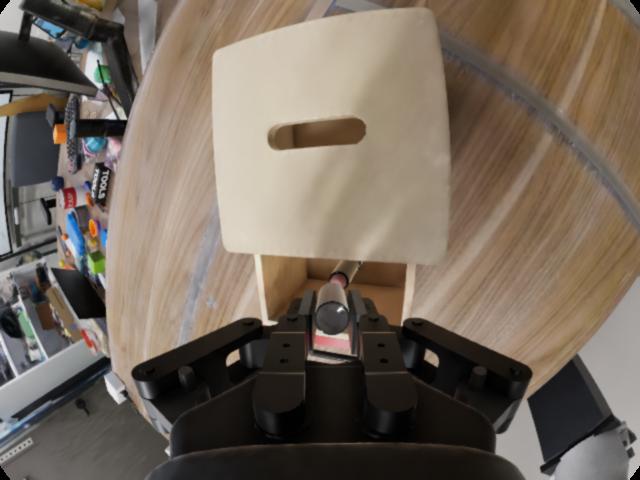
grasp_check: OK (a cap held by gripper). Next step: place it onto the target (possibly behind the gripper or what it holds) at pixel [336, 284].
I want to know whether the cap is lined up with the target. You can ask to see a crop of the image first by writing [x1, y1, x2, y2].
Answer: [280, 240, 380, 340]
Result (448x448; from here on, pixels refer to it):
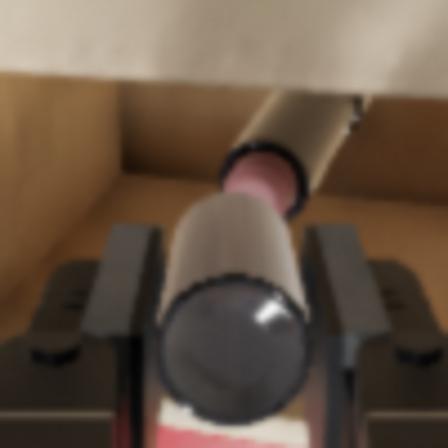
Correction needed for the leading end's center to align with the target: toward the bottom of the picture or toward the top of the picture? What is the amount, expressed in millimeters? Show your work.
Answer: Leading end at (231, 249), target at (252, 201)
Gap along the axis ≈ 12.5 mm
Pushed straight on, it lands at (253, 216)
Its miss has a component of 15.6 px toward the bottom of the picture
Scale that way ≈ 5.43 px/mm
Offset = 15.6 / 5.43 = 2.9 mm
Final answer: Up, 2.9 mm
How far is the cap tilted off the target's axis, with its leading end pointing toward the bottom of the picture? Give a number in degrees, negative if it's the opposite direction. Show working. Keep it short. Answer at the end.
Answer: Leading end at (231, 249)
50 mm back along its center line: (233, 338)
If it were straight, that would be at (111, 424)
The difference has a component of 90.7 px toward the top of the picture
At about 6.87 px/mm, that's 90.7 / 6.87 = 13.2 mm
Its back end leans asin(13.2 / 50) = 15° that way, so its leading end points toward the bottom of the picture
Final answer: 15
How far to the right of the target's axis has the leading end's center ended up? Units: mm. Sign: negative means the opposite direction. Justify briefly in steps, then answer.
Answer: Leading end at (231, 249), target at (252, 201)
Gap along the axis ≈ 12.5 mm
Pushed straight on, it lands at (253, 216)
Its miss has a component of 1.7 px to the right
Scale that way ≈ 5.86 px/mm
Offset = 1.7 / 5.86 = 0.3 mm
Final answer: 0.3
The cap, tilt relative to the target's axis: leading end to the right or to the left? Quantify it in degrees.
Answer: Left, 16°
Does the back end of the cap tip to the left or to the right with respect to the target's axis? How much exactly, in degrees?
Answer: Right, 16°
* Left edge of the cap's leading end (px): (172, 244)
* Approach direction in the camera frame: [0.33, -0.25, 0.91]
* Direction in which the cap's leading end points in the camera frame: [0.04, 0.00, 1.00]
